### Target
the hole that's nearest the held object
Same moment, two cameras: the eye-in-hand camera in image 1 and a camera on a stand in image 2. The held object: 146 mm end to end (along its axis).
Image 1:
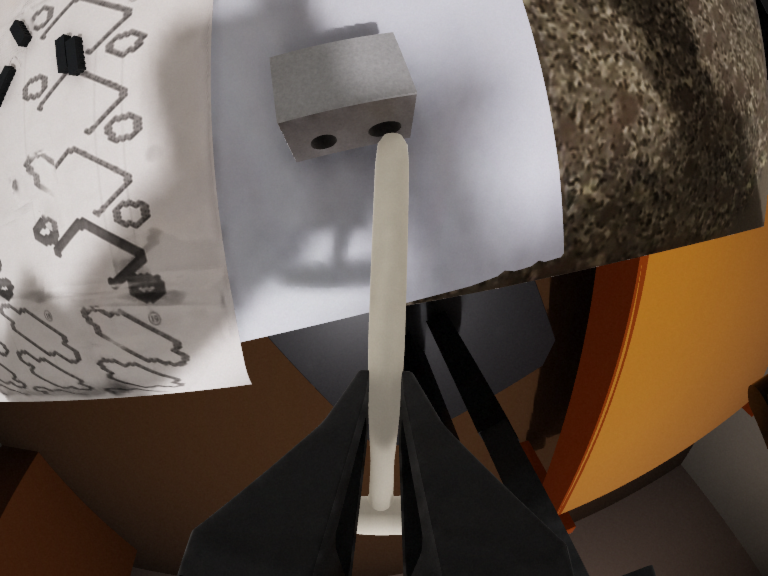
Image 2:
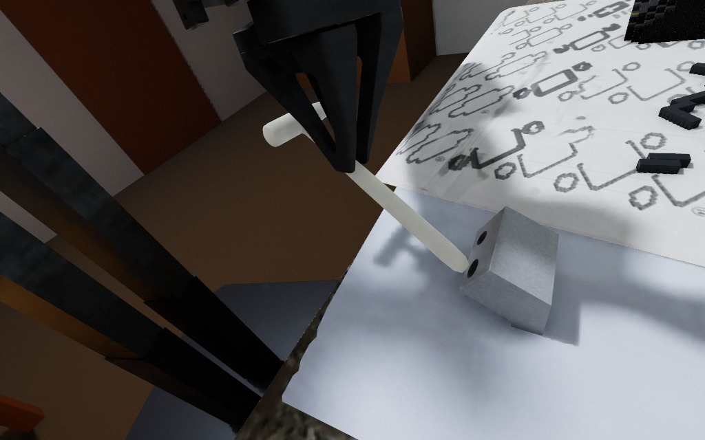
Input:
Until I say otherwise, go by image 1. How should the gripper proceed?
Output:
Tilt the held object's rear end 15° right and 3° to the far side, pivoting on its leading end. Shift the held object 0.21 cm left and 0.10 cm to the near side. Then guide it straight in.

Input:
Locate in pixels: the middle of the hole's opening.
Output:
[384, 129]

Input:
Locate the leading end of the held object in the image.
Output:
[392, 136]

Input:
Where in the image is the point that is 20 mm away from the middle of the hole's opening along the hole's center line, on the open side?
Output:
[398, 174]

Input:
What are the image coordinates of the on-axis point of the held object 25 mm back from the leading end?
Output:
[391, 196]

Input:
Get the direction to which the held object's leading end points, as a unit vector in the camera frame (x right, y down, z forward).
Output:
[0.03, -0.99, 0.13]

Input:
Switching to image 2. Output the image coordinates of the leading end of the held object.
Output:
[465, 268]

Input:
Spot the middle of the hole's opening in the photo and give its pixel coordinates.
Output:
[472, 268]

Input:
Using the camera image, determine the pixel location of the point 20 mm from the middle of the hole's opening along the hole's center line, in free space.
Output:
[441, 250]

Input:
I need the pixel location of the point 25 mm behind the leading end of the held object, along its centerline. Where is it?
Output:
[431, 238]

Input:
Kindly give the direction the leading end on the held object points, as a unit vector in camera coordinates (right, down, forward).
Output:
[0.71, 0.67, -0.22]

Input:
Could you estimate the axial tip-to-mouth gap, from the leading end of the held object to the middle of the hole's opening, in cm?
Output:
0.35

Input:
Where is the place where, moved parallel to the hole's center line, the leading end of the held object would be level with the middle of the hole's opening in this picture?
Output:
[471, 271]

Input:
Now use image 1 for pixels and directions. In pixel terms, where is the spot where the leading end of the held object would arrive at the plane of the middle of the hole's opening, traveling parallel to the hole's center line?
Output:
[390, 128]
